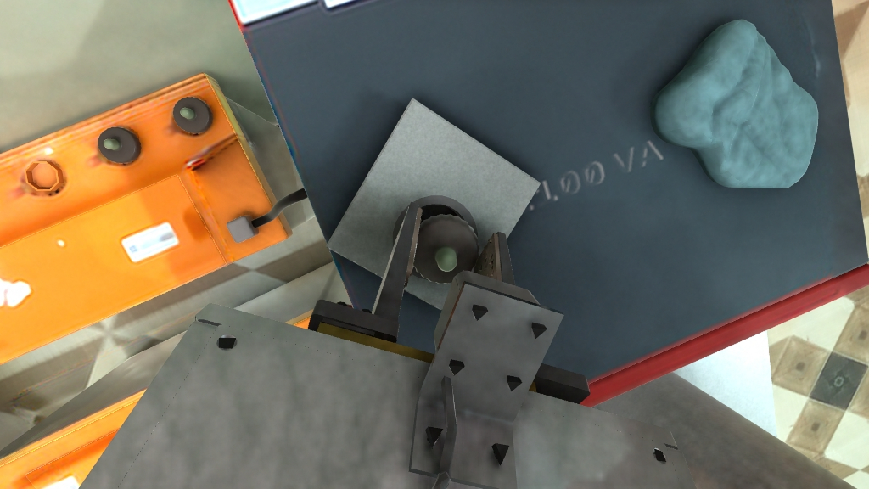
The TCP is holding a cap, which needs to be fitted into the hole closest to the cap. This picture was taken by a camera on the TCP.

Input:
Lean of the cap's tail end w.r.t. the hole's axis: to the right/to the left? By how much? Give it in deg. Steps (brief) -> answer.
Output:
Leading end at (443, 246)
20 mm back along its center line: (446, 260)
If it were straight, that would be at (450, 253)
The difference has a component of 3.7 px to the left
At about 2.08 px/mm, that's 3.7 / 2.08 = 1.8 mm
Its tail end leans asin(1.8 / 20) = 5° that way, so its leading end points to the right
Answer: 5° left
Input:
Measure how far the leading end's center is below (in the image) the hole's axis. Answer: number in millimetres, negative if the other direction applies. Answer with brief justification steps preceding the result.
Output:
Leading end at (443, 246), hole at (435, 238)
Gap along the axis ≈ 4.7 mm
Pushed straight in, it lands at (442, 245)
Its miss has a component of 6.6 px toward the bottom of the picture
Scale that way ≈ 1.86 px/mm
Offset = 6.6 / 1.86 = 3.5 mm
Answer: 3.5
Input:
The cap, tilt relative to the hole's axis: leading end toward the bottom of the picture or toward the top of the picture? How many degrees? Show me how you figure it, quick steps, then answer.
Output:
Leading end at (443, 246)
20 mm back along its center line: (446, 260)
If it were straight, that would be at (450, 253)
The difference has a component of 7.9 px toward the bottom of the picture
At about 2.08 px/mm, that's 7.9 / 2.08 = 3.8 mm
Its tail end leans asin(3.8 / 20) = 11° that way, so its leading end points toward the top of the picture
Answer: 11° up
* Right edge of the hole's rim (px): (469, 237)
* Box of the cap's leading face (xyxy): [409, 213, 477, 277]
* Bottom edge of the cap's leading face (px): (443, 278)
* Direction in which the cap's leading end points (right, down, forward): [-0.05, -0.34, 0.94]
